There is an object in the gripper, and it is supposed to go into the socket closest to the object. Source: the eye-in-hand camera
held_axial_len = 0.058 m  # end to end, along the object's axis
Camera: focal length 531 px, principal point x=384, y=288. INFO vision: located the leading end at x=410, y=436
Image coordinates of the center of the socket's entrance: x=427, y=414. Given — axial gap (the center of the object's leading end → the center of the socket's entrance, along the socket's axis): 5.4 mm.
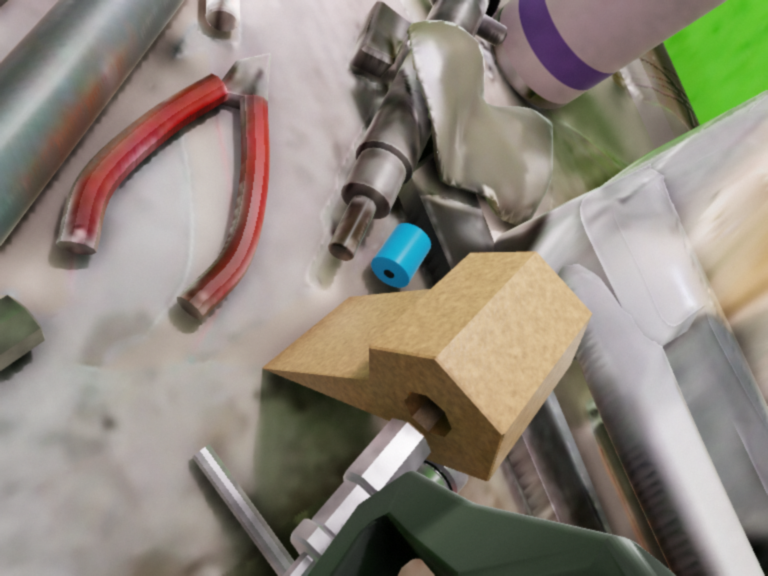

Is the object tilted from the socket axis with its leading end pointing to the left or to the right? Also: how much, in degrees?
1° left

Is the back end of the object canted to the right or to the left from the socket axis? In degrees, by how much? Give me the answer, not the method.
1° right

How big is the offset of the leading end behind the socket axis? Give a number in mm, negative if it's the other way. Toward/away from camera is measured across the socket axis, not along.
3

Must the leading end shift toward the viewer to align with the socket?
yes
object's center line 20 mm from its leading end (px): x=354, y=503
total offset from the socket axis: 3 mm
